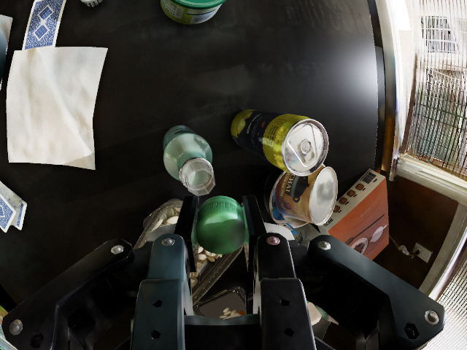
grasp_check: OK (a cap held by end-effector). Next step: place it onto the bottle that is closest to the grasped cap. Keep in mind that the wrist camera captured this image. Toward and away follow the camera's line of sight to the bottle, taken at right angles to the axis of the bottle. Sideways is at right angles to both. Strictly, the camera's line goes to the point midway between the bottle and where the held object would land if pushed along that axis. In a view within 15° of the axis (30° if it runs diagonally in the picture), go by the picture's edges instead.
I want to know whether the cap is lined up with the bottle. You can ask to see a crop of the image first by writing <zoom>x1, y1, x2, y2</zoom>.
<zoom>150, 160, 270, 280</zoom>
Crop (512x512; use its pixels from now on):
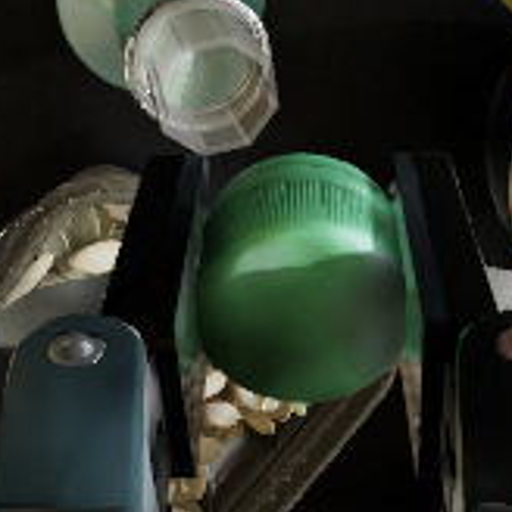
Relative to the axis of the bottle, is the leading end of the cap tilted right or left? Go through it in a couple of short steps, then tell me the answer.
Leading end at (302, 238)
10 mm back along its center line: (302, 281)
If it were straight, that would be at (325, 278)
The difference has a component of 21.7 px left
At about 8.34 px/mm, that's 21.7 / 8.34 = 2.6 mm
Its tail end leans asin(2.6 / 10) = 15° that way, so its leading end points right
So: Right
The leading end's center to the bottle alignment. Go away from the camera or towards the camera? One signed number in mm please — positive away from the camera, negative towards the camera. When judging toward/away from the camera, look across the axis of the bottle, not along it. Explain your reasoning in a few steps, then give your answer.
Leading end at (302, 238), bottle at (217, 96)
Gap along the axis ≈ 35.9 mm
Pushed straight on, it lands at (242, 132)
Its miss has a component of 43.2 px away from the camera
Scale that way ≈ 5.61 px/mm
Offset = 43.2 / 5.61 = 7.7 mm
So: -7.7
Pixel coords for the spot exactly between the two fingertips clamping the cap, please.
(301, 215)
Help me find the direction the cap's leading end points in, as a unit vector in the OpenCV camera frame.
[-0.05, -0.34, 0.94]
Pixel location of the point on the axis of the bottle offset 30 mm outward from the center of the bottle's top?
(261, 177)
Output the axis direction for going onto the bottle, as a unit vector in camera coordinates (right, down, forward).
[-0.33, -0.32, 0.89]
